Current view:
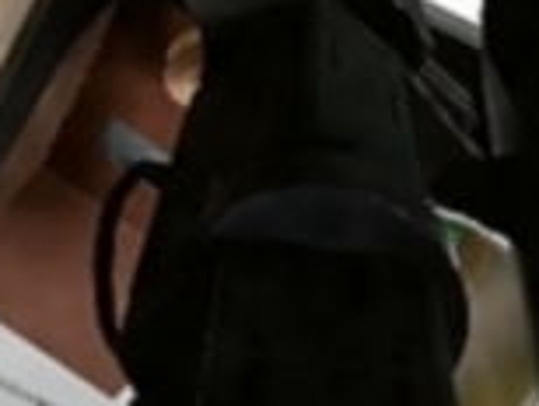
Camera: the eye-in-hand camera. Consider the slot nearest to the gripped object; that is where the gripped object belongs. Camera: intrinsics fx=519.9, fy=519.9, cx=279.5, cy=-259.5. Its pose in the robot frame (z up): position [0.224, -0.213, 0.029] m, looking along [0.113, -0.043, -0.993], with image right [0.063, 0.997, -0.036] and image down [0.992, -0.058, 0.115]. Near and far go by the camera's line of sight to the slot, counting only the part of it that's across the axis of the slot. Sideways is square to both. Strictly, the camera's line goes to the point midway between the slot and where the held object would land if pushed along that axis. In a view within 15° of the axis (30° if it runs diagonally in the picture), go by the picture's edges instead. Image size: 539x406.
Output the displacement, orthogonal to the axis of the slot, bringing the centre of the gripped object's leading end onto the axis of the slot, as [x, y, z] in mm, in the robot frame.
[1.7, 1.7, 10.4]
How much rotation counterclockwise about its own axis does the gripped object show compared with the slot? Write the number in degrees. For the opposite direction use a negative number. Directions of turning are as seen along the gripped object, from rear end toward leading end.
+1
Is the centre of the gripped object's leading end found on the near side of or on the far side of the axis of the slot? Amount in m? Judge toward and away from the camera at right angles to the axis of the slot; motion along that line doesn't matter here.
0.0089 m to the far side
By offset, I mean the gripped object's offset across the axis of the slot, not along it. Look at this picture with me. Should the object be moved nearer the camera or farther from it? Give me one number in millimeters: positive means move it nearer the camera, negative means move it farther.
+8.9 mm
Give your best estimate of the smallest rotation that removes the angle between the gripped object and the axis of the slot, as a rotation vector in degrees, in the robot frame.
[3, 4, 2]
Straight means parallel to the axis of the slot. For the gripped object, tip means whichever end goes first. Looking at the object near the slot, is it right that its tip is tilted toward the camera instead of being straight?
Yes
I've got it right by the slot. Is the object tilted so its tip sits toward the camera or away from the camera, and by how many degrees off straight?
Tip toward the camera, 5°
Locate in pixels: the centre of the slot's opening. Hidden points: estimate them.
(141, 158)
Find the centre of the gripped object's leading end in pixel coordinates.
(176, 91)
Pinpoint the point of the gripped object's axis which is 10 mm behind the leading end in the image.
(196, 70)
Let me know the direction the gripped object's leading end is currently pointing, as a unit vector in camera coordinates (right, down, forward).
[-0.67, 0.74, 0.02]
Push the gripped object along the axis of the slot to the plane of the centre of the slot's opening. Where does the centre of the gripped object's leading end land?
(145, 126)
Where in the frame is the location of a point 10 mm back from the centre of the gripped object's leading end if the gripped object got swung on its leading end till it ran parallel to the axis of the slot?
(195, 71)
